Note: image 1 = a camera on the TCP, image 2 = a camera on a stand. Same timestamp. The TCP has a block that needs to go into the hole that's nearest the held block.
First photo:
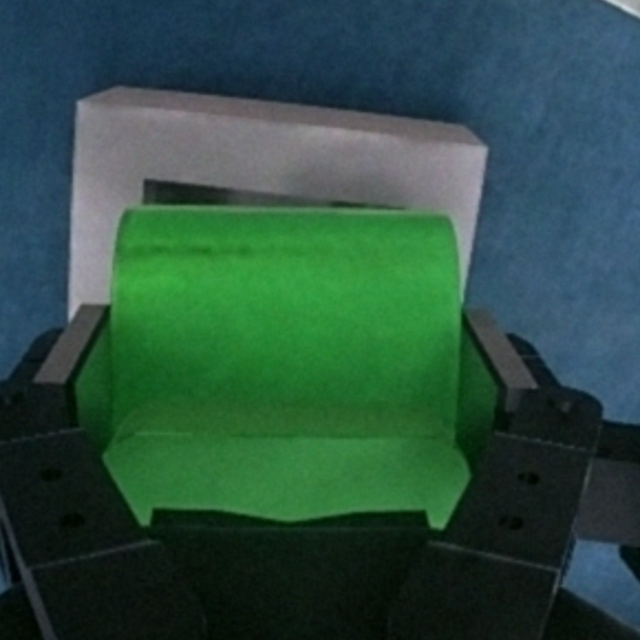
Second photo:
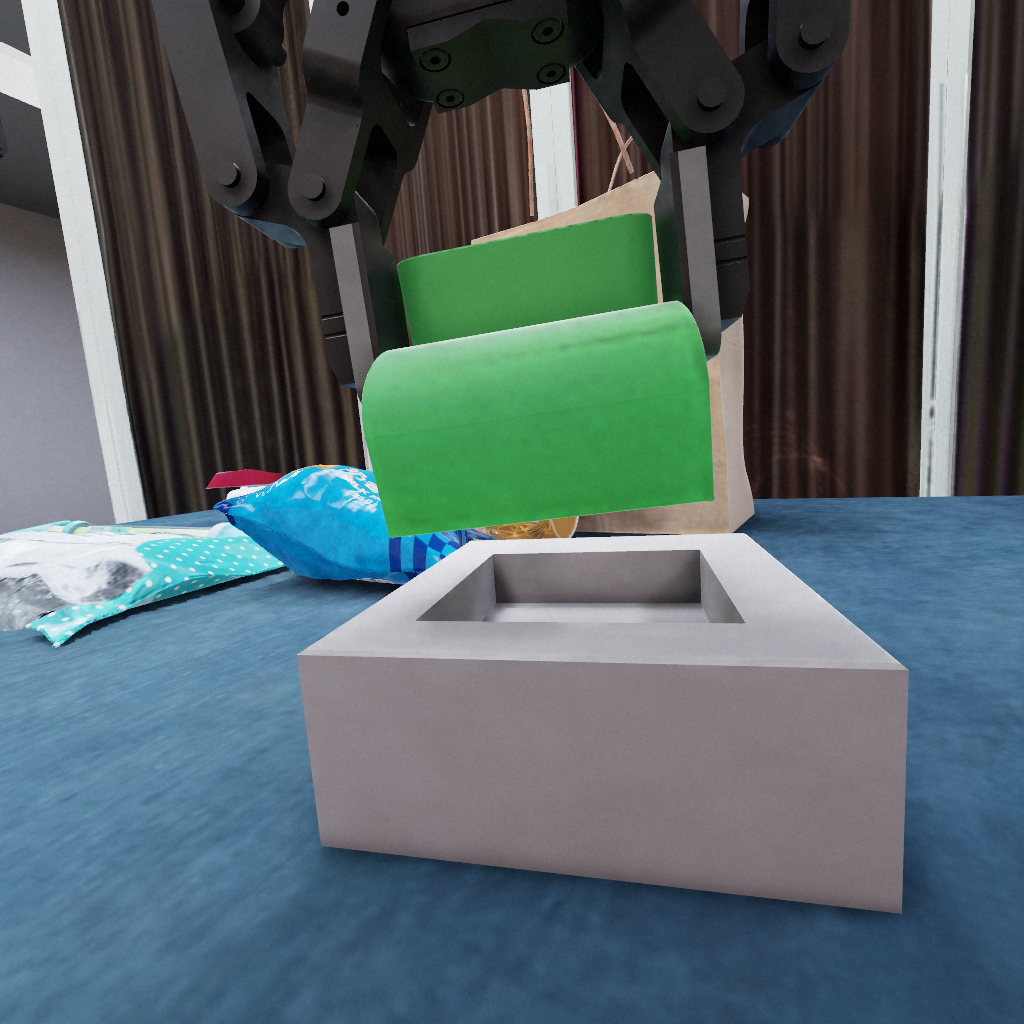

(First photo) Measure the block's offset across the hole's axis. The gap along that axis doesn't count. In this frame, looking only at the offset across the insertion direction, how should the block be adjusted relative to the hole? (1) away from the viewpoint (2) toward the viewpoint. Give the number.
1
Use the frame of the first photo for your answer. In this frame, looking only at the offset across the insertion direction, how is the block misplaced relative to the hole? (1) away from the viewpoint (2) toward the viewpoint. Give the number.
2
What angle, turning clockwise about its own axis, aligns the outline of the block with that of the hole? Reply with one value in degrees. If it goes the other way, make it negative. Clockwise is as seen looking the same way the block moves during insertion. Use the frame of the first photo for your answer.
5
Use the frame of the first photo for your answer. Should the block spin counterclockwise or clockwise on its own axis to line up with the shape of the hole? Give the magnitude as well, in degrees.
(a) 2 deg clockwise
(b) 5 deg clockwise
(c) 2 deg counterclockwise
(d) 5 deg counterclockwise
b
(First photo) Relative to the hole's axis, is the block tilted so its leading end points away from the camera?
yes
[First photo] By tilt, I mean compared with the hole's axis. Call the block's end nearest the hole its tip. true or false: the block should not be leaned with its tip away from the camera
true
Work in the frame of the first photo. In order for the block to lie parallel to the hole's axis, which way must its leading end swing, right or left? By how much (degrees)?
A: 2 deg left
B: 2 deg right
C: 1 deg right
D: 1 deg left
B
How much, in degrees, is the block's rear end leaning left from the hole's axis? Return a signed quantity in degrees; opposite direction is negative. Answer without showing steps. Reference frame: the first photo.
-2
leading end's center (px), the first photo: (283, 349)
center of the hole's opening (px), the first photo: (263, 319)
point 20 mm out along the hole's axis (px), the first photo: (256, 351)
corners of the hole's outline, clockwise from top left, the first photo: (143, 178), (411, 209), (373, 446), (132, 416)
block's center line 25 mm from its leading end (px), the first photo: (284, 378)
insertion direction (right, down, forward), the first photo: [0.05, -0.27, 0.96]
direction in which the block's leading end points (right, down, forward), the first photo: [-0.02, -0.08, 1.00]
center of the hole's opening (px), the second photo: (582, 578)
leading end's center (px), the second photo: (550, 478)
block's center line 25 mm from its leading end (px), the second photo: (535, 375)
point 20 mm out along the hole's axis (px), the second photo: (578, 501)
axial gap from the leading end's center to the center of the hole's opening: 26.4 mm
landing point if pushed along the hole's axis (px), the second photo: (556, 583)
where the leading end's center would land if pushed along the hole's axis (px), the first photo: (289, 307)
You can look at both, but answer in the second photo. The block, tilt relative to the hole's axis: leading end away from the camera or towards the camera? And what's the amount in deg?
11 deg away
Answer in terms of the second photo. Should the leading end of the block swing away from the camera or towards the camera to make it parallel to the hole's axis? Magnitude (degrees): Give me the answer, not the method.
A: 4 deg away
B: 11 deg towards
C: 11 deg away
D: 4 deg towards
B
